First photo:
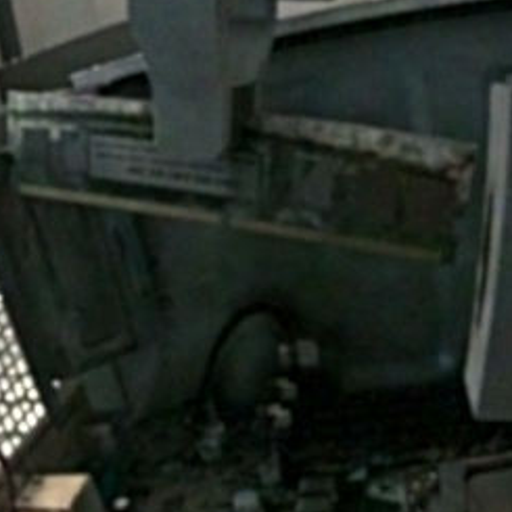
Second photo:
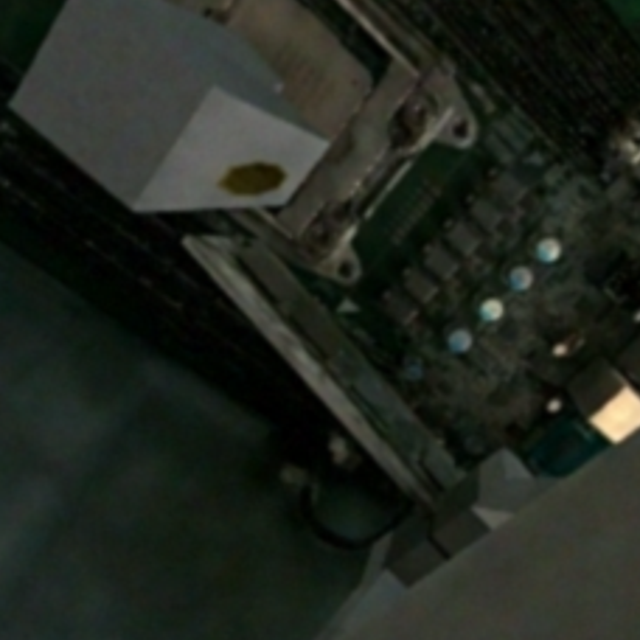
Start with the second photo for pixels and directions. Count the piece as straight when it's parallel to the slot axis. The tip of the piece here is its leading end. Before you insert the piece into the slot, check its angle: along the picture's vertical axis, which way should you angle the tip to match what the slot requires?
Down
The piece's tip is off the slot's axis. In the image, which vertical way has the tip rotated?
Up
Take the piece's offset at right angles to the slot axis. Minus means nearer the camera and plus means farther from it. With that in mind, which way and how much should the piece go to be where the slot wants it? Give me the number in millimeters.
+8.5 mm
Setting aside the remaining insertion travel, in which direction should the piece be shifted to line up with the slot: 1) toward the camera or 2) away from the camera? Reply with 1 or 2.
2
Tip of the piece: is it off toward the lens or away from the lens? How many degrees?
Away from the lens, 5°
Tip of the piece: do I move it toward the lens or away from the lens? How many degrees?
Toward the lens, 5°
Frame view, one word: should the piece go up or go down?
up
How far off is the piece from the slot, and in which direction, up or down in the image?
12.1 mm down
